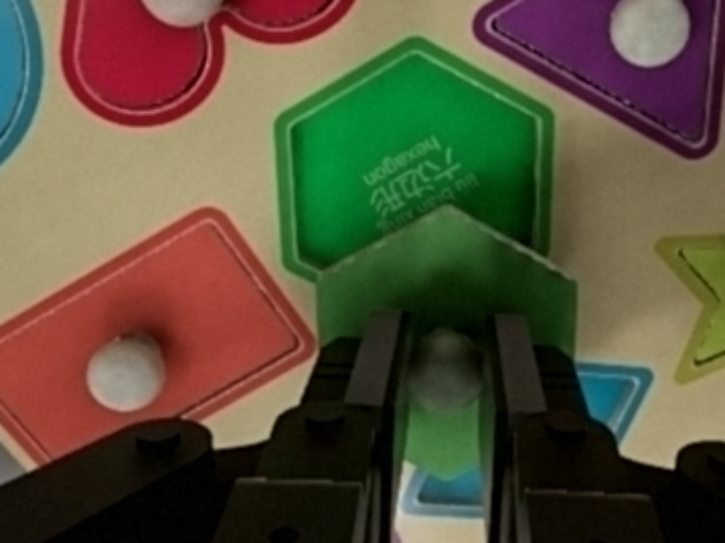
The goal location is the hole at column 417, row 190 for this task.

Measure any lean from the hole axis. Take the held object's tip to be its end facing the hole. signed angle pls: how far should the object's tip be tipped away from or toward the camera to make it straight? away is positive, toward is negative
-5°
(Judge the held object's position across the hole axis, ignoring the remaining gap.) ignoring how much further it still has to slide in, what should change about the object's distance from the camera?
make it closer
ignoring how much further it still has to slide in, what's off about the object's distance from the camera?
it's too far
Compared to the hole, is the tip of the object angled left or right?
Right.
